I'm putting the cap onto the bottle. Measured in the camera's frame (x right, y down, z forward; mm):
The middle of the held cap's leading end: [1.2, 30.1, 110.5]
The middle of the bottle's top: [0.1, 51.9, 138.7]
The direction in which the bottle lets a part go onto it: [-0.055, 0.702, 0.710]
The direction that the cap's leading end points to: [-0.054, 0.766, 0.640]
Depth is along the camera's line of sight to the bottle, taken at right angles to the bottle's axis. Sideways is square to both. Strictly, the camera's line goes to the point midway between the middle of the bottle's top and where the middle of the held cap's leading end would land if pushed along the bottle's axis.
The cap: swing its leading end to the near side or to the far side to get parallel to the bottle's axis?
Far side
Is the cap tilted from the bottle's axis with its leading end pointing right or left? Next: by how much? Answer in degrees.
1 deg right
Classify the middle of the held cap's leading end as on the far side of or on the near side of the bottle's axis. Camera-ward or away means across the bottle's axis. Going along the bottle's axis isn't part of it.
Near side
